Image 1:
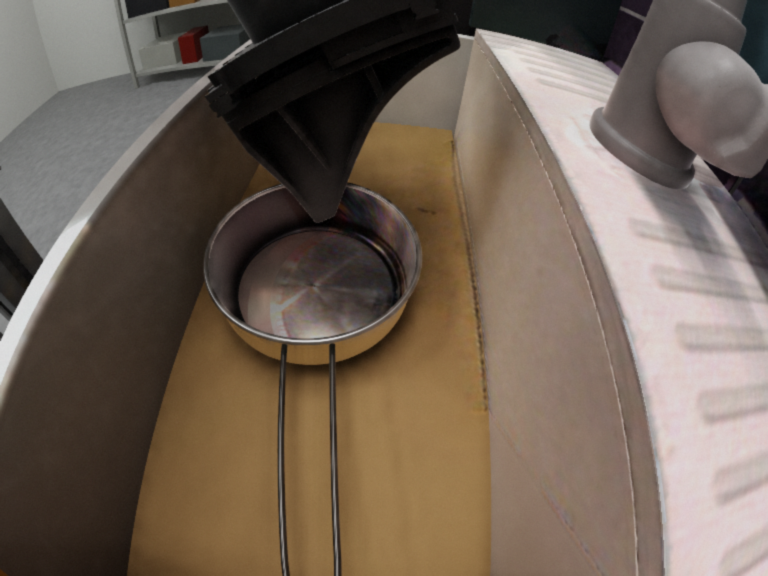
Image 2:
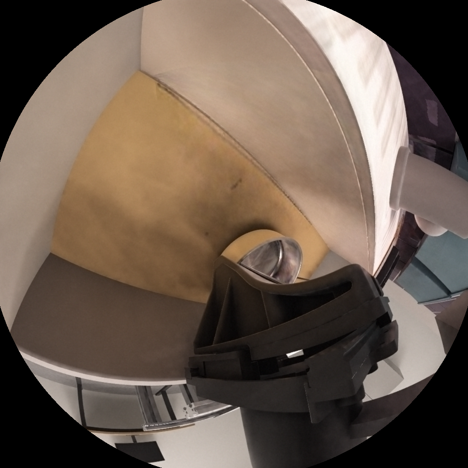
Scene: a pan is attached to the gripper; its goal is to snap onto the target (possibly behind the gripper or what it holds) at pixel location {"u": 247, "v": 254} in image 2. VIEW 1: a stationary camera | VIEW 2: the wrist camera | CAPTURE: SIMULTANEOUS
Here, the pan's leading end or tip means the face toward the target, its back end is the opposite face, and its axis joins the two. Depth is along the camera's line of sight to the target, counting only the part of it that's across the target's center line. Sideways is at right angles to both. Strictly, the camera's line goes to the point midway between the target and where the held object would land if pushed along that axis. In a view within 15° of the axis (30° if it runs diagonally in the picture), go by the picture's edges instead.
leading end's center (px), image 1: (314, 286)
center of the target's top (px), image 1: (338, 274)
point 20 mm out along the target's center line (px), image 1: (337, 249)
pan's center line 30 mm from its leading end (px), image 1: (311, 246)
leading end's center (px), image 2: (249, 266)
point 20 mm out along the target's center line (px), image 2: (258, 265)
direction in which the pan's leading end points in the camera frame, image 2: [-0.47, -0.40, 0.79]
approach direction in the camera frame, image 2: [-0.46, -0.43, 0.78]
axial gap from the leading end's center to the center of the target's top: 2 mm
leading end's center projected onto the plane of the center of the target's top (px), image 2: (248, 265)
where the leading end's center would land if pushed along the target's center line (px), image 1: (315, 289)

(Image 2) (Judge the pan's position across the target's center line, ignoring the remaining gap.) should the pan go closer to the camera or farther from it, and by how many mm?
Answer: closer to the camera, 13 mm
